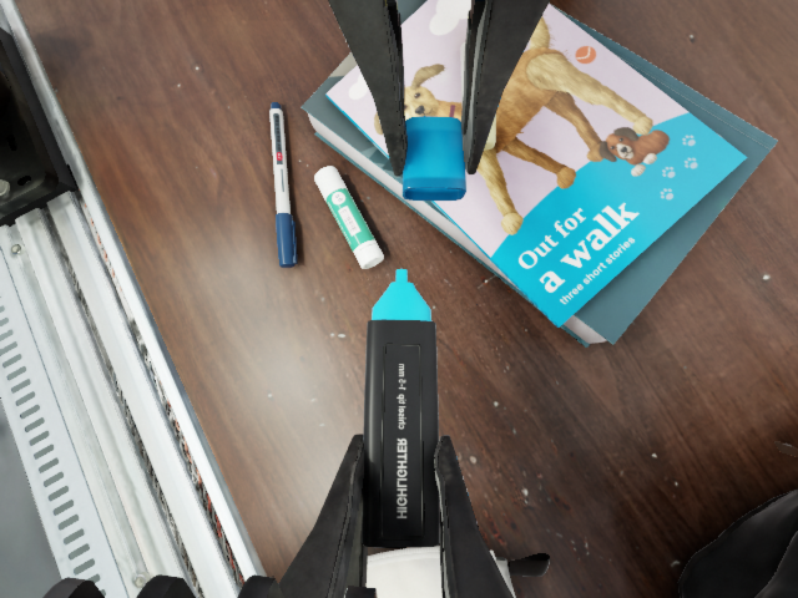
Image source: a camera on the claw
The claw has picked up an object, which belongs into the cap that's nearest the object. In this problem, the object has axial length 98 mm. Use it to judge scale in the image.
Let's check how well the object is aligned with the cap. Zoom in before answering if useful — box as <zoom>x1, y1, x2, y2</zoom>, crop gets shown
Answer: <zoom>270, 120, 480, 330</zoom>
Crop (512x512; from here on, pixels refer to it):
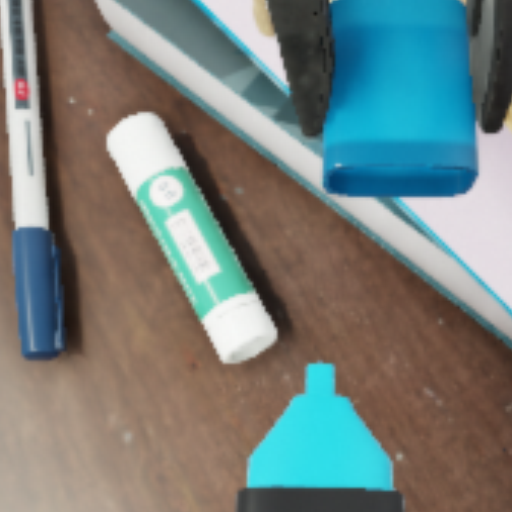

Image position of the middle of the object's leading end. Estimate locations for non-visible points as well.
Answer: (320, 362)

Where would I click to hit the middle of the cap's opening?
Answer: (399, 181)

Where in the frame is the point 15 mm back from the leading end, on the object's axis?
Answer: (320, 442)

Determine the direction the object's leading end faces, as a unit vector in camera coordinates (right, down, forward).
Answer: [0.01, -0.92, 0.40]

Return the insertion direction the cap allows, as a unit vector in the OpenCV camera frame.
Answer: [-0.01, -0.99, 0.14]

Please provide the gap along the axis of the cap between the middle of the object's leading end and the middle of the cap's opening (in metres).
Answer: 0.0314

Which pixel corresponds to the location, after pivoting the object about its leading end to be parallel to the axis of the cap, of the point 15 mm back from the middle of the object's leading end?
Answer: (321, 448)

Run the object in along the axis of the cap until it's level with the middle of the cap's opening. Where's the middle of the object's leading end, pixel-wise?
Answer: (318, 190)

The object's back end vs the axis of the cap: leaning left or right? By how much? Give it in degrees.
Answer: 0.1 degrees right

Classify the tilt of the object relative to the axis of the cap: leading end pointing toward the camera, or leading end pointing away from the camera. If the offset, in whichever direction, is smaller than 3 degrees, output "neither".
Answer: away

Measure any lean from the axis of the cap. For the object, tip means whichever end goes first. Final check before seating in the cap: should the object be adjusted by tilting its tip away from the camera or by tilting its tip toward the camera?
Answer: It should be adjusted by tilting its tip 15.6° toward the camera.

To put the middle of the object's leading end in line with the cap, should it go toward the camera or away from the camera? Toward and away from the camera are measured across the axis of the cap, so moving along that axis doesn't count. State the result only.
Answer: toward

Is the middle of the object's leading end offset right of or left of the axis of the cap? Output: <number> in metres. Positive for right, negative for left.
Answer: -0.0142

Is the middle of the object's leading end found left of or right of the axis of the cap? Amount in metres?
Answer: 0.0142 m left
